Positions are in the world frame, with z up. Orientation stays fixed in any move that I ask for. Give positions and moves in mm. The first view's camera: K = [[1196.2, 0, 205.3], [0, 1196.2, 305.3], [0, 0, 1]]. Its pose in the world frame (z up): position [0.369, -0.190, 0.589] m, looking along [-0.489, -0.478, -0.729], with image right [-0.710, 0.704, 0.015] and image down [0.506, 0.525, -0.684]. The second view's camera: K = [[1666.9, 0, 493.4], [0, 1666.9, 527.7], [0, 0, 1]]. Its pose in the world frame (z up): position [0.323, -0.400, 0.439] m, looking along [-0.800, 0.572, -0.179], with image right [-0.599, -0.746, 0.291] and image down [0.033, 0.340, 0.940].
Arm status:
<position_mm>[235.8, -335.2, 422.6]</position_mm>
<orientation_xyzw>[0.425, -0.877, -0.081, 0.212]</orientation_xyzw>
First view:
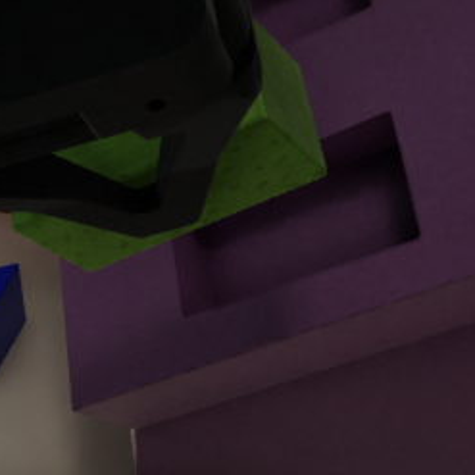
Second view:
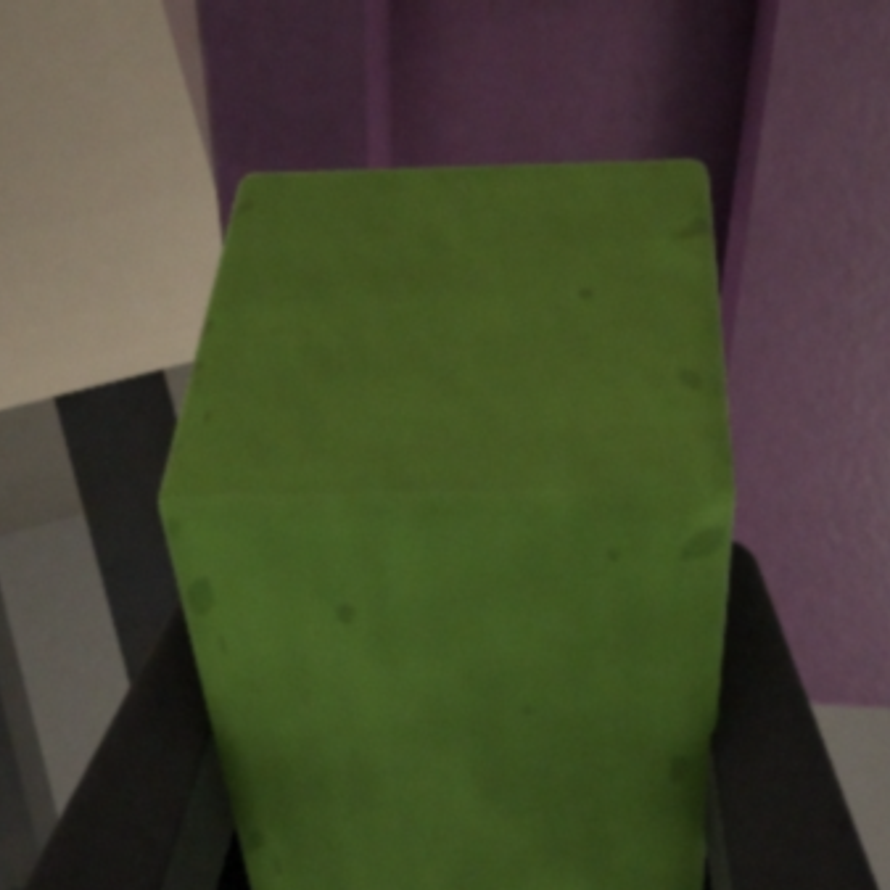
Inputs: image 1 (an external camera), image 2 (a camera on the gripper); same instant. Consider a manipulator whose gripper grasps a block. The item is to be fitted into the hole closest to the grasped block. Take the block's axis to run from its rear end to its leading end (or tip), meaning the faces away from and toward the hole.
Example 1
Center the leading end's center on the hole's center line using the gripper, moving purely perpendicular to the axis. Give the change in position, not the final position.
[-1.8, -1.9, 1.2]
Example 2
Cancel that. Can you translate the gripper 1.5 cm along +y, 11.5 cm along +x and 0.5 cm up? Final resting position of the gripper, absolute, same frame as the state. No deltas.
[350.8, -320.2, 427.6]
